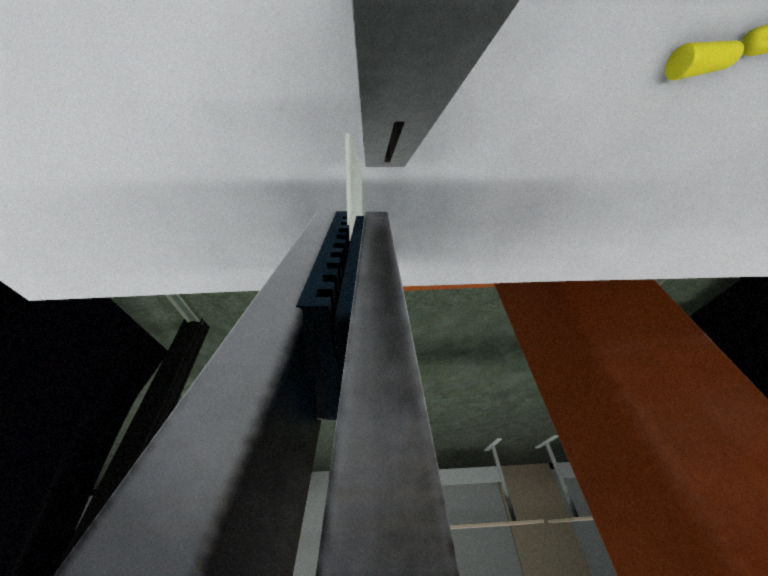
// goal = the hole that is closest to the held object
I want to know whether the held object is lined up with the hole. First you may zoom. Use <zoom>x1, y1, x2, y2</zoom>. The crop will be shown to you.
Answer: <zoom>270, 70, 460, 260</zoom>
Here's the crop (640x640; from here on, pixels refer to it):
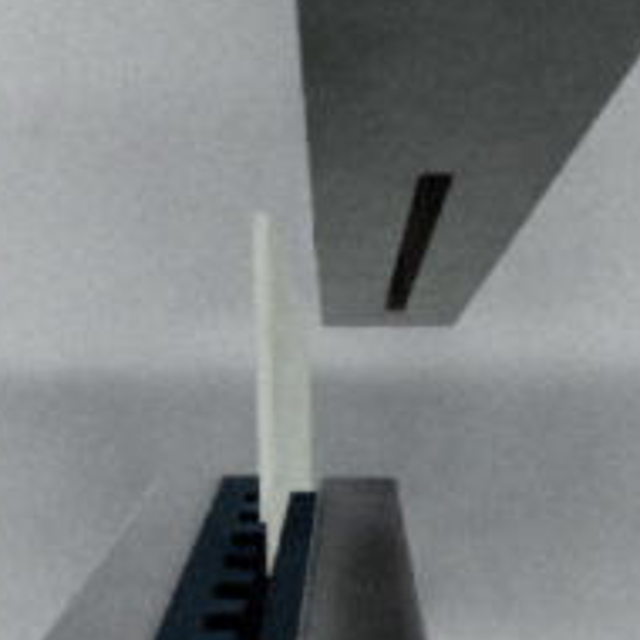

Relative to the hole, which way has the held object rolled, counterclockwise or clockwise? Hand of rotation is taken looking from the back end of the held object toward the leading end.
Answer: Counterclockwise

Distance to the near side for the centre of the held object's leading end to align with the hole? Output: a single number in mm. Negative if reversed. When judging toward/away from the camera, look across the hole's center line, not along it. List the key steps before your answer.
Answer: Leading end at (288, 280), hole at (409, 260)
Gap along the axis ≈ 0.9 mm
Pushed straight in, it lands at (287, 268)
Its miss has a component of 6.8 px to the far side
Scale that way ≈ 3.04 px/mm
Offset = 6.8 / 3.04 = 2.2 mm
=> +2.2

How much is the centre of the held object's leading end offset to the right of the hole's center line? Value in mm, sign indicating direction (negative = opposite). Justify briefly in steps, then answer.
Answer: Leading end at (288, 280), hole at (409, 260)
Gap along the axis ≈ 0.9 mm
Pushed straight in, it lands at (287, 268)
Its miss has a component of 122.1 px left
Scale that way ≈ 12.7 px/mm
Offset = 122.1 / 12.7 = 9.6 mm
=> -9.6

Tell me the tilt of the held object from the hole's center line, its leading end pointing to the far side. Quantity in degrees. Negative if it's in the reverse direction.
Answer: -1

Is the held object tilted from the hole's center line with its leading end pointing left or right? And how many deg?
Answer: Right, 1 degree
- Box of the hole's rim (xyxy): [383, 173, 454, 311]
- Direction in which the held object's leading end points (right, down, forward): [0.01, -0.96, -0.26]
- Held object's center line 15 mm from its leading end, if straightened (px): (294, 474)
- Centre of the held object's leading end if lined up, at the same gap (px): (409, 273)
